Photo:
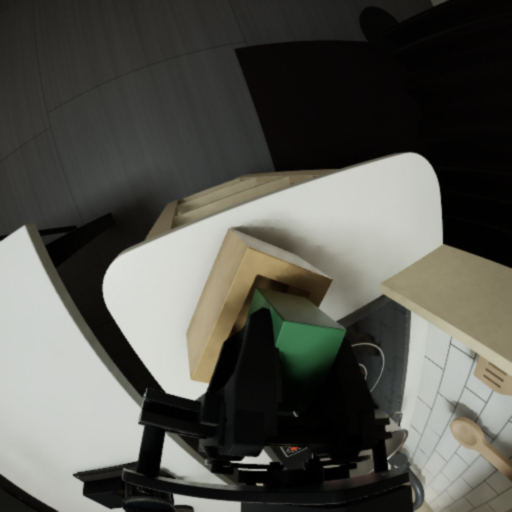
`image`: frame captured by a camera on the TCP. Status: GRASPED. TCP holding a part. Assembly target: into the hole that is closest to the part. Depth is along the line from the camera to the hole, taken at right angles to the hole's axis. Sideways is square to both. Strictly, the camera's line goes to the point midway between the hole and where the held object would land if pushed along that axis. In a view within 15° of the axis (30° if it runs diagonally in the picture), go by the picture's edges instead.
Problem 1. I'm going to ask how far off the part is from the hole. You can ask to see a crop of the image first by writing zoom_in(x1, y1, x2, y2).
zoom_in(130, 250, 340, 460)
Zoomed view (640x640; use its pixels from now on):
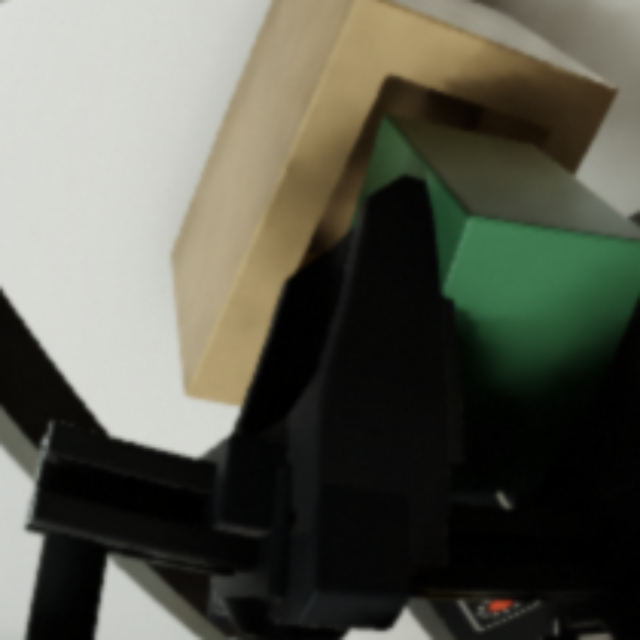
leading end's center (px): (425, 241)
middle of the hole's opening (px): (416, 222)
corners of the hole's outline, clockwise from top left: (387, 72), (553, 129), (439, 341), (277, 310)
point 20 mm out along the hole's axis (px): (461, 292)
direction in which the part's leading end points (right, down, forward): [-0.24, -0.17, 0.96]
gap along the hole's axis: 4.8 mm
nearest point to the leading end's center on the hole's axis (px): (426, 238)
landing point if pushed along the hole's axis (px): (415, 226)

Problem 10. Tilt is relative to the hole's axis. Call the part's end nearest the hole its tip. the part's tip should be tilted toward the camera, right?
yes

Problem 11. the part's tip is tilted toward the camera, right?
no

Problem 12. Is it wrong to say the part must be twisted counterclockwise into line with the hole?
Yes

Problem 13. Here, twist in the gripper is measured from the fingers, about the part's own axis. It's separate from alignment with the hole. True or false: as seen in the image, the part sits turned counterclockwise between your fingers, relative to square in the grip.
True

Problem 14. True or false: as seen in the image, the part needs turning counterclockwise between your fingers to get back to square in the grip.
False
